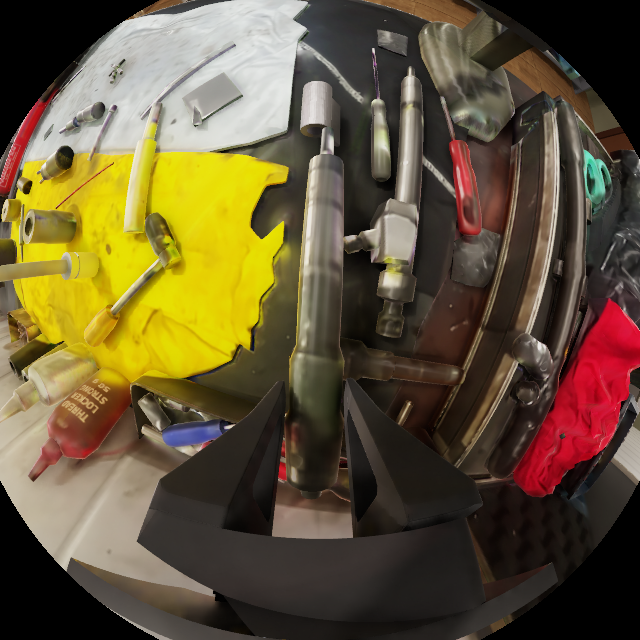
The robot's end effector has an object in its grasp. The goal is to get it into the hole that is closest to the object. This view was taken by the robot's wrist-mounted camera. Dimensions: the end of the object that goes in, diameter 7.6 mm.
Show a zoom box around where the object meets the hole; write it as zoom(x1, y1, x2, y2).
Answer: zoom(290, 80, 390, 180)
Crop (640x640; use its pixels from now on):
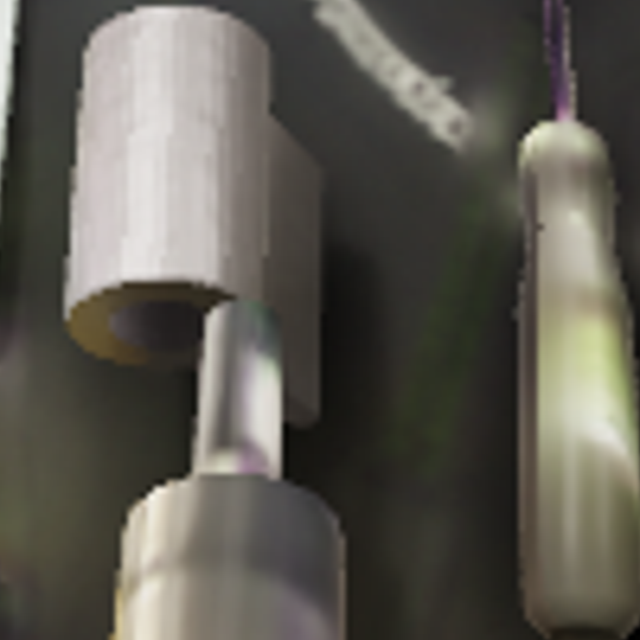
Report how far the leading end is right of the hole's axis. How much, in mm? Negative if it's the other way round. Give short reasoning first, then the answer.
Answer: Leading end at [243, 320], hole at [164, 326]
Gap along the axis ≈ 1.6 mm
Pushed straight in, it lands at [244, 308]
Its miss has a component of 79.3 px right
Scale that way ≈ 10.42 px/mm
Offset = 79.3 / 10.42 = 7.6 mm
So: 7.6
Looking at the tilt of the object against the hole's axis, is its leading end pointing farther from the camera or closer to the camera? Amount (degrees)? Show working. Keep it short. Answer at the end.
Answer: If it were straight, the object would be seen about 59° from end-on
It's seen about 45° from end-on
Its back end leans 59 - 45 = 14° closer to the camera, so its leading end points farther from the camera
So: farther, 14°
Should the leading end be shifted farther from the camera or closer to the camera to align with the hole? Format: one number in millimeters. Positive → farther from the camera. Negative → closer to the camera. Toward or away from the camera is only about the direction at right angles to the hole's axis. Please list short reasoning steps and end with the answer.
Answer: Leading end at [243, 320], hole at [164, 326]
Gap along the axis ≈ 1.6 mm
Pushed straight in, it lands at [244, 308]
Its miss has a component of 20.9 px closer to the camera
Scale that way ≈ 4.82 px/mm
Offset = 20.9 / 4.82 = 4.3 mm
So: 4.3
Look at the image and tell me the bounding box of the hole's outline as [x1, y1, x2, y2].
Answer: [109, 300, 218, 350]
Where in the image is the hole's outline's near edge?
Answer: [163, 299]
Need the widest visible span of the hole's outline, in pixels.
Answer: 109 px
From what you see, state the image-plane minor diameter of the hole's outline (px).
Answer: 50 px
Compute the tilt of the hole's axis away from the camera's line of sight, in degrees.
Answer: 60°
